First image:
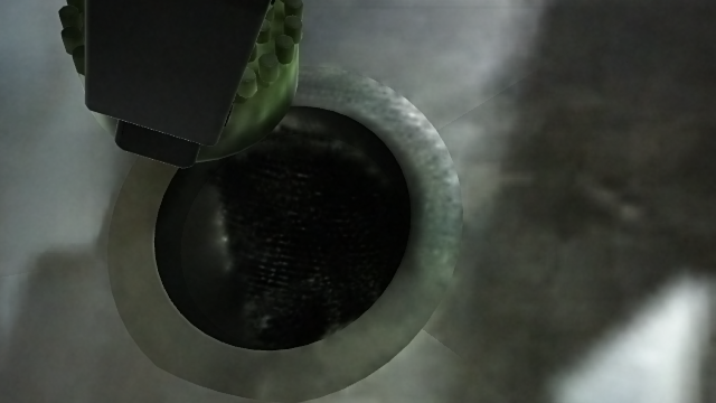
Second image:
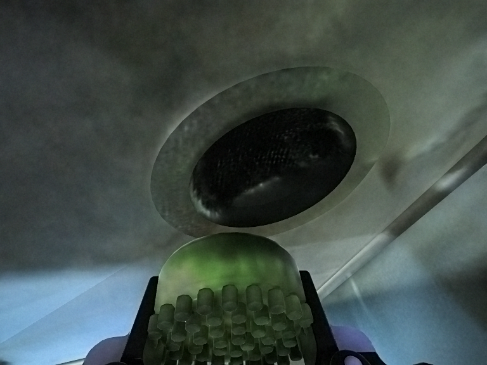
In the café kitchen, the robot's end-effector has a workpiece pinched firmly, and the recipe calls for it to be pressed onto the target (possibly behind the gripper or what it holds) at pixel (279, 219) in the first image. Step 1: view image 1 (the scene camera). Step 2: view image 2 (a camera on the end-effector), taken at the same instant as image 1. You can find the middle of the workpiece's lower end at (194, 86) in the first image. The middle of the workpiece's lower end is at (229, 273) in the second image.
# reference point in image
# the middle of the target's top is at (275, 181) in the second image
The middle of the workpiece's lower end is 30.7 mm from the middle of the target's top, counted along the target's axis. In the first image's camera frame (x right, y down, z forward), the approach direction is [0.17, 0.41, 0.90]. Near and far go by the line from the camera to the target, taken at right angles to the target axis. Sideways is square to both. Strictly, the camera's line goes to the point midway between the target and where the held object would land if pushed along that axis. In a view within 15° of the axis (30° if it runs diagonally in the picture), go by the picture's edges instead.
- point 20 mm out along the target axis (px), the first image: (261, 192)
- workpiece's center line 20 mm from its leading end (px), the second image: (231, 316)
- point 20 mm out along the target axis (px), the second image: (289, 215)
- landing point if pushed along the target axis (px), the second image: (216, 218)
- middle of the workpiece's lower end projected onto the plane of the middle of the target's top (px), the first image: (227, 135)
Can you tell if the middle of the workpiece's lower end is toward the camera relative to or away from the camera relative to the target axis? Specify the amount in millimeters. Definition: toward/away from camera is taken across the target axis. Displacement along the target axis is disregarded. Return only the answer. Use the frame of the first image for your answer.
away, 37.6 mm
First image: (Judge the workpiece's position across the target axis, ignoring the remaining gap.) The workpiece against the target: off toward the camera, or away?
away
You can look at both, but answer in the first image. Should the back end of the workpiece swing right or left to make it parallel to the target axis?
left
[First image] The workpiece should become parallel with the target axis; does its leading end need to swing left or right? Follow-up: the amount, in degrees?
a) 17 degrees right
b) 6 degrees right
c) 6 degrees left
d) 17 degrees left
a
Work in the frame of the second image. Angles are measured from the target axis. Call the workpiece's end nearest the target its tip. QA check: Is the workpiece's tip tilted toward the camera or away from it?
The tip is tilted 15° away from the camera.
